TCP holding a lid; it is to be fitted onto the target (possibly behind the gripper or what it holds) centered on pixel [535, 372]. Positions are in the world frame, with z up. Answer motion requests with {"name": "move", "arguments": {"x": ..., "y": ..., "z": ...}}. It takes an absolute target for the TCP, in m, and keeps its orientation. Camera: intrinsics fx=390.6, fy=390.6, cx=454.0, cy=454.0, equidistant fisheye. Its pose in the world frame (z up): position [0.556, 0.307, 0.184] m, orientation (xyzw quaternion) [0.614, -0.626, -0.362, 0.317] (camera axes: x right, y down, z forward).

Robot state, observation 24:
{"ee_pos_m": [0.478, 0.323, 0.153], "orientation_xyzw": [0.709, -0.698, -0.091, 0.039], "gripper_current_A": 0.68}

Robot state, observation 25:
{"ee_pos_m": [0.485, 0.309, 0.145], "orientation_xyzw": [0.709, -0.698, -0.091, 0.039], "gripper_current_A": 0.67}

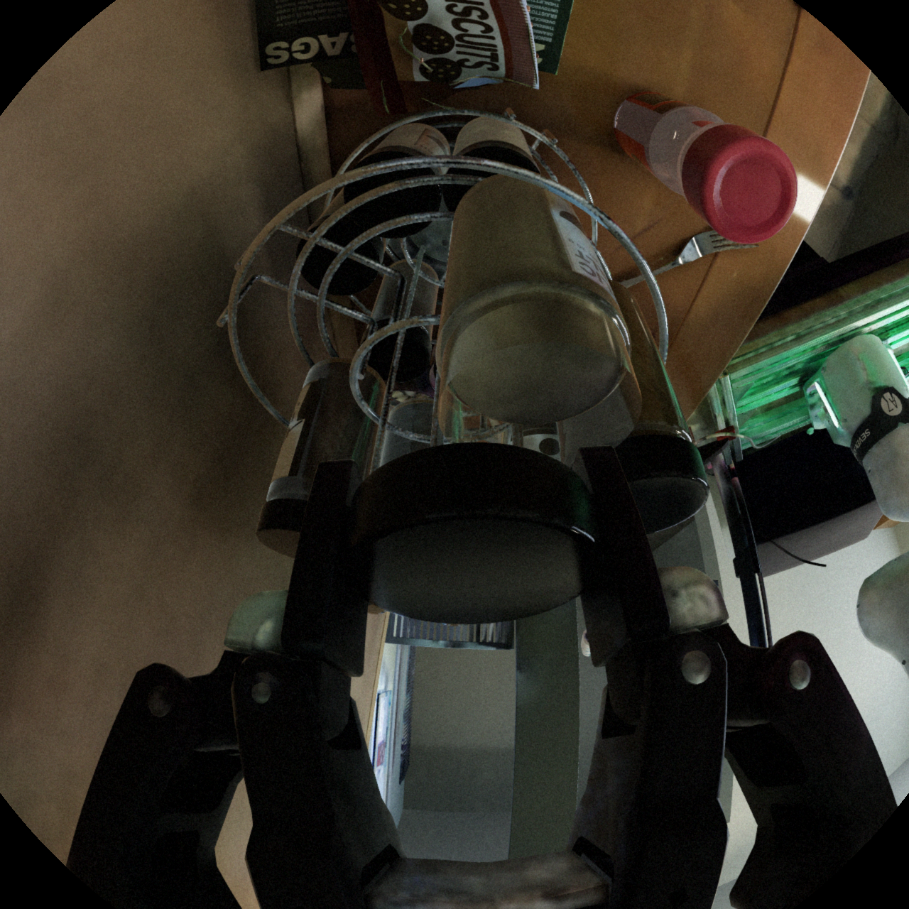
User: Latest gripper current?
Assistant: 0.67 A
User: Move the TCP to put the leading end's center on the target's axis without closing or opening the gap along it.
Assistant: {"name": "move", "arguments": {"x": 0.493, "y": 0.296, "z": 0.145}}
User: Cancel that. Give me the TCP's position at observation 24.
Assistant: [0.478, 0.323, 0.153]
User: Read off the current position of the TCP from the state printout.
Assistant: [0.485, 0.309, 0.145]
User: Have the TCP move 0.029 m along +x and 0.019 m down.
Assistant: {"name": "move", "arguments": {"x": 0.514, "y": 0.309, "z": 0.126}}
